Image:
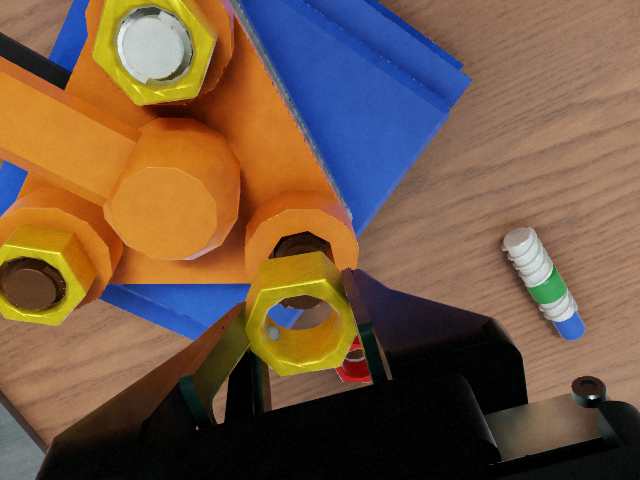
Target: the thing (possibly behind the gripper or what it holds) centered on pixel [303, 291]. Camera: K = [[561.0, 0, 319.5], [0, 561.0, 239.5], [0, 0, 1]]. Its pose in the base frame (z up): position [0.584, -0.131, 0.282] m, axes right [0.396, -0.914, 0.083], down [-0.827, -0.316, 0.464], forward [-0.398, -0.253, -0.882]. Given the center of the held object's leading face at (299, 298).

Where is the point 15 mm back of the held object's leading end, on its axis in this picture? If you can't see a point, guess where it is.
(301, 328)
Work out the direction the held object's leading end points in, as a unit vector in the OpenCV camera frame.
[-0.07, -0.45, 0.89]
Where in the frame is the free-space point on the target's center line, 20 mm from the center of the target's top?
(307, 325)
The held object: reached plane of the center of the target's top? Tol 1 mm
no
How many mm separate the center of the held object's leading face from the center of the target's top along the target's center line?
24.5 mm
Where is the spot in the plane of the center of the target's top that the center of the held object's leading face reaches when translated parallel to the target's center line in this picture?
(295, 257)
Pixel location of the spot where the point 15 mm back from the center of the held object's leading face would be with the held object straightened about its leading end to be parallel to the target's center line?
(302, 329)
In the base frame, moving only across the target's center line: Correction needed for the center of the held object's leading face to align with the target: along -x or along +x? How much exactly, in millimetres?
-x, 11.3 mm
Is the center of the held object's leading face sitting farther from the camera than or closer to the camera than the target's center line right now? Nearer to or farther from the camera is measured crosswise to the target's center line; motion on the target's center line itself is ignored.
closer
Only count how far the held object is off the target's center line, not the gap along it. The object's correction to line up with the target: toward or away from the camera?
Away
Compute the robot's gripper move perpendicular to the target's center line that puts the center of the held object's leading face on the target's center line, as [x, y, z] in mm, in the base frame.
[-11.3, -7.6, 0.0]
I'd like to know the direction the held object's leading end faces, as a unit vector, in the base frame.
[-0.01, -0.02, -1.00]
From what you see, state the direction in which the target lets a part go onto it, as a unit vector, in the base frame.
[0.00, 0.00, -1.00]
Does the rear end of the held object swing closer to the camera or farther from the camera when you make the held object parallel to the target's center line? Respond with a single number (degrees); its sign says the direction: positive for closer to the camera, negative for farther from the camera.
-1
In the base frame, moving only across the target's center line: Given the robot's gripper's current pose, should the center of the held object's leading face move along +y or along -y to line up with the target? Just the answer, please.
-y
